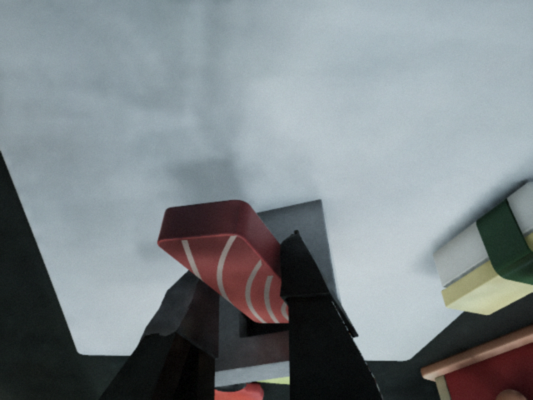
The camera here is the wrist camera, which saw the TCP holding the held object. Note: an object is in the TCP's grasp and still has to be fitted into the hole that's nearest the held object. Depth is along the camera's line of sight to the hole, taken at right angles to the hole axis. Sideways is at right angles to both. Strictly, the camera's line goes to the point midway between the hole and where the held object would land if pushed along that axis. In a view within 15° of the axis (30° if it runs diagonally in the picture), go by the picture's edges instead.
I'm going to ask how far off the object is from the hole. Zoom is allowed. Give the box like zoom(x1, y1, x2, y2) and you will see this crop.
zoom(120, 120, 370, 370)
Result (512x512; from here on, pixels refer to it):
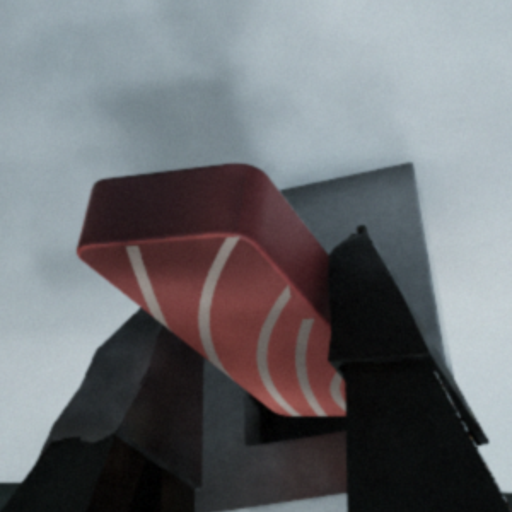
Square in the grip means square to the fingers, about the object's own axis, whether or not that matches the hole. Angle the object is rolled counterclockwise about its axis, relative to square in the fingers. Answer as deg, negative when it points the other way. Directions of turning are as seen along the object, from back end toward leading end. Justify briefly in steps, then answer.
Across its leading end, its midline runs from (342, 417) to (346, 363)
Square in the fingers, that would run from (347, 416) to (342, 363)
So it's rolled about 10° clockwise
So: -10
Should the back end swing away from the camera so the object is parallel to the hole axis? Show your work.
If it were straight, the object would be seen about 28° from end-on
It's seen about 26° from end-on
Its back end leans 28 - 26 = 2° towards the camera, so its leading end points away from the camera
So: yes
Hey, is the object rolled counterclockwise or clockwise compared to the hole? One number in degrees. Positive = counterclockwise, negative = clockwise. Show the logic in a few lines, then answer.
Across its leading end, its midline runs from (342, 417) to (346, 363)
Matched to the hole, that would run from (347, 416) to (341, 363)
So it's rolled about 11° clockwise
So: -11
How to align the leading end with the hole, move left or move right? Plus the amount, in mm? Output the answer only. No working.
7.1 mm left
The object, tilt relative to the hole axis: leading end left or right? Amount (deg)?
7° right
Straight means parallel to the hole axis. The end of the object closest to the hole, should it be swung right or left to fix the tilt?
It should be swung left.
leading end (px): (344, 389)
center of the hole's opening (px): (311, 405)
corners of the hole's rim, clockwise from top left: (244, 388), (377, 365), (384, 424), (244, 447)
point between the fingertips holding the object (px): (262, 269)
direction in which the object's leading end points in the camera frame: [0.36, 0.51, 0.78]
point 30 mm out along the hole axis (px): (266, 334)
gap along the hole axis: 4.6 mm
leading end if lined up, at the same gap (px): (305, 396)
